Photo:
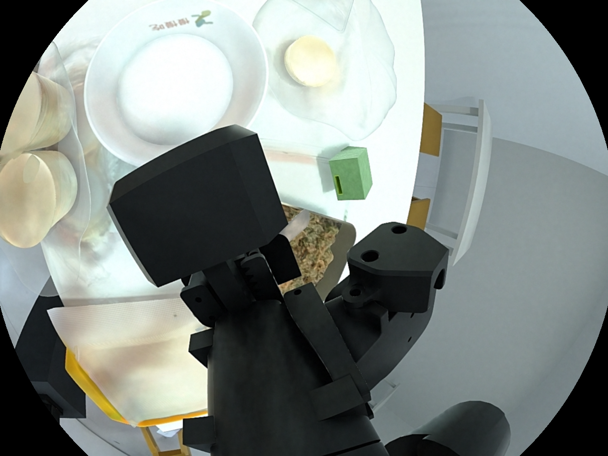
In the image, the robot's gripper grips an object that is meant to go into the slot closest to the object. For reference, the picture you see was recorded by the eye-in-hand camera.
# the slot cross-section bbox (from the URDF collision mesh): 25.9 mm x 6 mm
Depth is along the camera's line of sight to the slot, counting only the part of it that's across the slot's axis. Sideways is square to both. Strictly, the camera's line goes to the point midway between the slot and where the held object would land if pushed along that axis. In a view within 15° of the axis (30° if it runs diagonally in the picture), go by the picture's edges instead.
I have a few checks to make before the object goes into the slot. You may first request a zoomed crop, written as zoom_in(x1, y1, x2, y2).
zoom_in(260, 150, 360, 250)
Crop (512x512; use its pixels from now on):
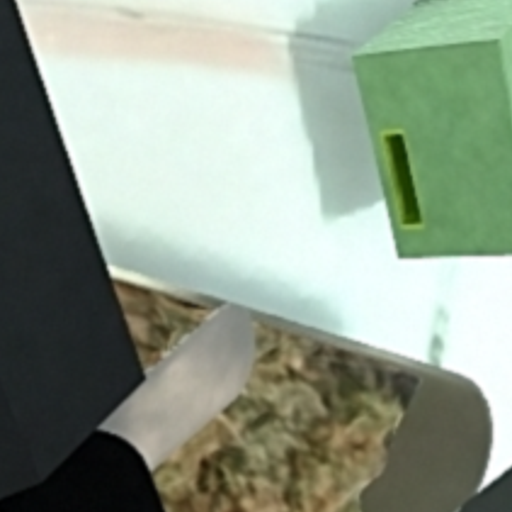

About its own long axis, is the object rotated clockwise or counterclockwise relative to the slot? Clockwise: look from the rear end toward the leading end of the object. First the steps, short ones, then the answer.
Across its leading end, its midline runs from [249, 308] to [256, 354]
Matched to the slot, that would run from [247, 308] to [259, 354]
So it's rolled about 7° clockwise
Answer: Clockwise

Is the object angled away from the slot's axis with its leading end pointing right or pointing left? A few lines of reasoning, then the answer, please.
Leading end at [253, 331]
30 mm back along its center line: [168, 404]
If it were straight, that would be at [184, 411]
The difference has a component of 16.6 px left
At about 5.33 px/mm, that's 16.6 / 5.33 = 3.1 mm
Its rear end leans asin(3.1 / 30) = 6° that way, so its leading end points right
Answer: Right

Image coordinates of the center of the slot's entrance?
[402, 180]

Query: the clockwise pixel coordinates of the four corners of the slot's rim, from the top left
[381, 135], [402, 133], [422, 223], [401, 224]

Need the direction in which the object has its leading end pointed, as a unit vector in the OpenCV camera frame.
[0.55, -0.50, 0.67]

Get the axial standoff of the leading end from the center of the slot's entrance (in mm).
85.1 mm

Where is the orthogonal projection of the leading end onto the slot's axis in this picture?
[270, 339]

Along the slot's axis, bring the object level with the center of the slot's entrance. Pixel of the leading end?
[389, 173]
